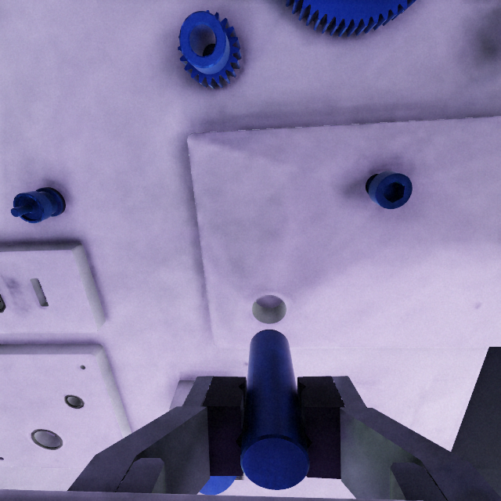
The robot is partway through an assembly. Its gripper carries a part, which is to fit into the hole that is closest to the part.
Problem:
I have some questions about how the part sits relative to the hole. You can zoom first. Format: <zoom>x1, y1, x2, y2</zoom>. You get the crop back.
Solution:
<zoom>150, 211, 440, 501</zoom>
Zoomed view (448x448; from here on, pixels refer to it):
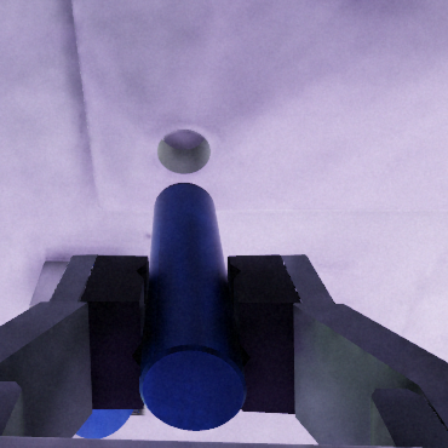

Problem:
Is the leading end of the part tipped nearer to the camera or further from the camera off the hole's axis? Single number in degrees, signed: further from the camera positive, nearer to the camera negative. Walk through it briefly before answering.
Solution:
Leading end at (184, 209)
30 mm back along its center line: (188, 295)
If it were straight, that would be at (186, 317)
The difference has a component of 20.0 px nearer to the camera
At about 3.58 px/mm, that's 20.0 / 3.58 = 5.6 mm
Its rear end leans asin(5.6 / 30) = 11° that way, so its leading end points further from the camera
So: 11

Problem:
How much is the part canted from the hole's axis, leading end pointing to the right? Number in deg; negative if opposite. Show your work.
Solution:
Leading end at (184, 209)
30 mm back along its center line: (188, 295)
If it were straight, that would be at (186, 317)
The difference has a component of 1.8 px to the right
At about 5.15 px/mm, that's 1.8 / 5.15 = 0.3 mm
Its rear end leans asin(0.3 / 30) = 1° that way, so its leading end points to the left
So: -1
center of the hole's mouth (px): (183, 152)
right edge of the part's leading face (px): (215, 209)
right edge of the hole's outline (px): (210, 152)
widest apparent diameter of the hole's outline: 53 px
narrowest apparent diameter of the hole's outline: 44 px
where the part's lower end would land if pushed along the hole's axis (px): (183, 151)
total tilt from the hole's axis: 11 degrees
